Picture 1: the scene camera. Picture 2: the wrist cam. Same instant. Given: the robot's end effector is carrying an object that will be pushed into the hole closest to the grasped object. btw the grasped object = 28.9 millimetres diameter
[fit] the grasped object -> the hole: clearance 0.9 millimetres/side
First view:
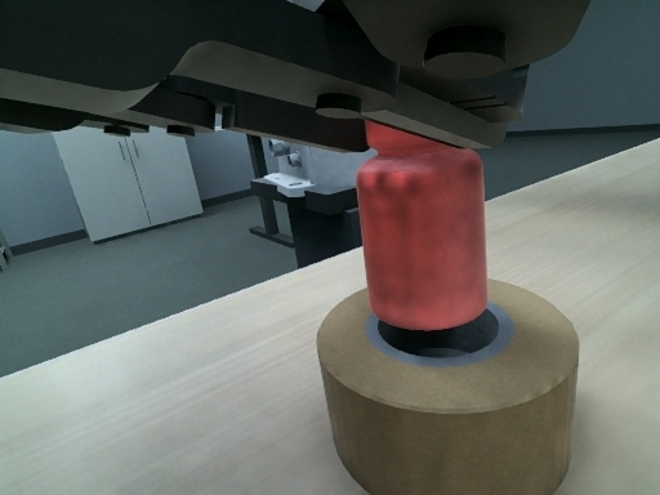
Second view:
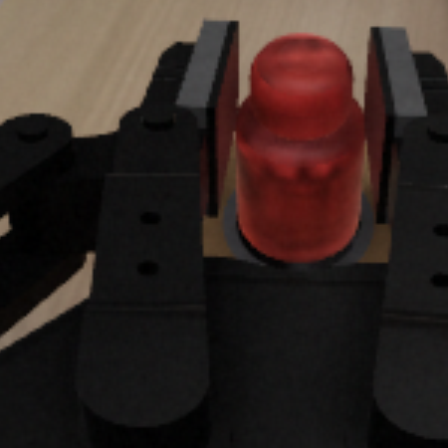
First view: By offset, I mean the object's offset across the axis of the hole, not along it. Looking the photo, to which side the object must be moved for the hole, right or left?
Right
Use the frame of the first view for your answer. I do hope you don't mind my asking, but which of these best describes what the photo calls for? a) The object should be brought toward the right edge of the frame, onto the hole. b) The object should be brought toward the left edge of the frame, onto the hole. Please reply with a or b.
a
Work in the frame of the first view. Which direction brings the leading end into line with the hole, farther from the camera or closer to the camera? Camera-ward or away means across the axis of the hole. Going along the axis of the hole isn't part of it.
Farther
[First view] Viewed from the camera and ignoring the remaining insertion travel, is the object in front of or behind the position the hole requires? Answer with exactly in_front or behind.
in_front
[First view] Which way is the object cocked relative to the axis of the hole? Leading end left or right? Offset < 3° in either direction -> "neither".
neither
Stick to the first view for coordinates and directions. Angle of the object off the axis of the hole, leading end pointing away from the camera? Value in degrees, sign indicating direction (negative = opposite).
0
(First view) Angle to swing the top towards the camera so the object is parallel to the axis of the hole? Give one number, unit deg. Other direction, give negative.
0
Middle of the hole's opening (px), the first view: [435, 322]
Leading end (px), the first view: [426, 301]
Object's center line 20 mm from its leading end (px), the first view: [420, 225]
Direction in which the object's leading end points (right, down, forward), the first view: [0.14, 0.94, 0.31]
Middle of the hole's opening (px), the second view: [298, 220]
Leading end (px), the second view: [298, 214]
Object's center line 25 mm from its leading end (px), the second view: [300, 149]
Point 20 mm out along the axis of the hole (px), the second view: [300, 172]
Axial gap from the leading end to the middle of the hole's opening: 7.9 mm
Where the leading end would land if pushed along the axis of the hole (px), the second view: [298, 232]
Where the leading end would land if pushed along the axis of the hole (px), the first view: [428, 328]
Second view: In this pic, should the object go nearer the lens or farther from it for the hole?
Farther
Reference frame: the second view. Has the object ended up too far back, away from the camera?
No
